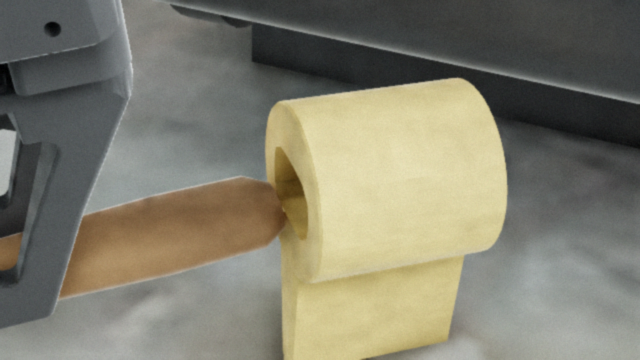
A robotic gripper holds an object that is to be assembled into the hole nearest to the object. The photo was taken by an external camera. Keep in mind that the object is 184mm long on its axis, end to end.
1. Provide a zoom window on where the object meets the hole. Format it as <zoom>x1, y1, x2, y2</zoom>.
<zoom>30, 20, 370, 360</zoom>
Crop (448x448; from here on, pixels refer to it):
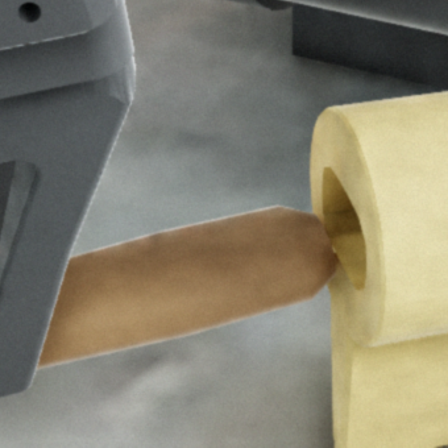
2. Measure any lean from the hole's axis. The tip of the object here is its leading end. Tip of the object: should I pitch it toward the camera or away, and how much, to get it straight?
Away, 3°
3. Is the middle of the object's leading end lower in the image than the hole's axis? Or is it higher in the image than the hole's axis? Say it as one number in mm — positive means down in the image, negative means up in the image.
2.3
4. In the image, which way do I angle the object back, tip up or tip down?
Tip down
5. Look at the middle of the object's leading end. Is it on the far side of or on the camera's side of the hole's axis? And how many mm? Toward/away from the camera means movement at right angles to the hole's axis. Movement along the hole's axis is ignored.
Far side, 12.0 mm
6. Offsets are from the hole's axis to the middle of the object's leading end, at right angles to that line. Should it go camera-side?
Yes.
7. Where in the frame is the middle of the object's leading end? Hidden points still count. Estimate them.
(325, 243)
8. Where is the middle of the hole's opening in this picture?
(343, 227)
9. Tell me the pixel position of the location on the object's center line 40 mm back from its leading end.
(113, 297)
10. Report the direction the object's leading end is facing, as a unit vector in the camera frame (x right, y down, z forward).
[0.94, -0.24, 0.23]
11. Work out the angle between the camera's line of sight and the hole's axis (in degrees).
75 degrees
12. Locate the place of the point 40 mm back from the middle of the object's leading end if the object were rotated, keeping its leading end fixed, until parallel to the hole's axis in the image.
(110, 278)
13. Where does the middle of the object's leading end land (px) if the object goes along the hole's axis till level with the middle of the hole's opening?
(329, 242)
